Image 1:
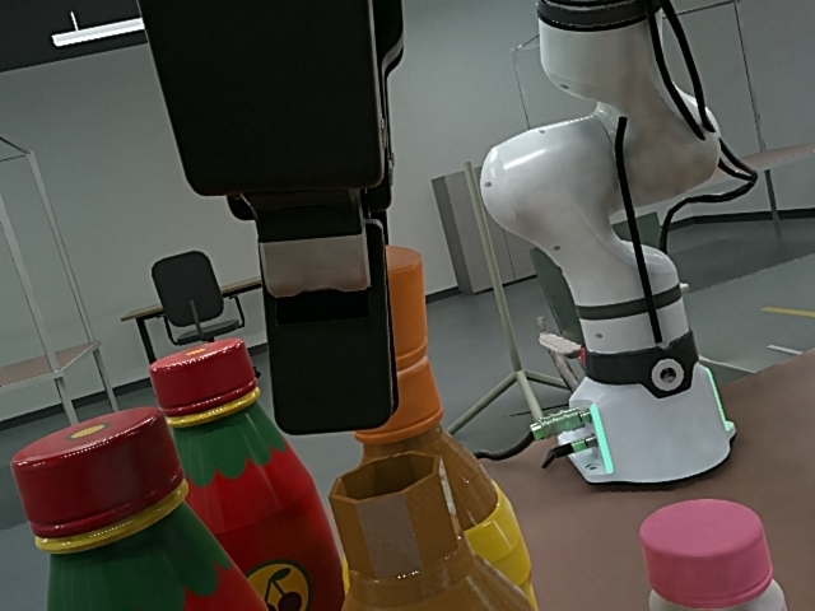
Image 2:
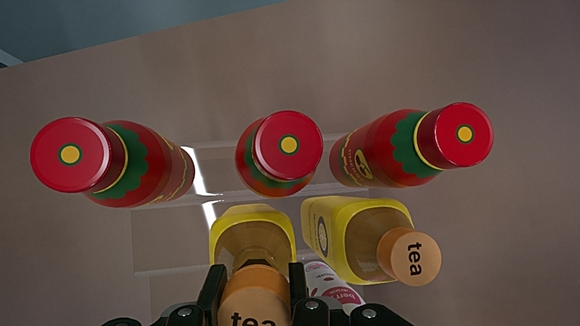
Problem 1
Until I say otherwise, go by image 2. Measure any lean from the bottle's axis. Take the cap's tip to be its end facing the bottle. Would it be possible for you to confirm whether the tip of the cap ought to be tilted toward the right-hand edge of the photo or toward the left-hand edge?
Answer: It ought to be tilted toward the left-hand edge.

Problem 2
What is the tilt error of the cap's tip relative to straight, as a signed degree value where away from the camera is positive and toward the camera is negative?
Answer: -12°

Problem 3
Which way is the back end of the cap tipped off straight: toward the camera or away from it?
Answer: The back end is tipped away from the camera.

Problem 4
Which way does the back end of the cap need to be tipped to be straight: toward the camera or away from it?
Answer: The back end needs to be tipped toward the camera.
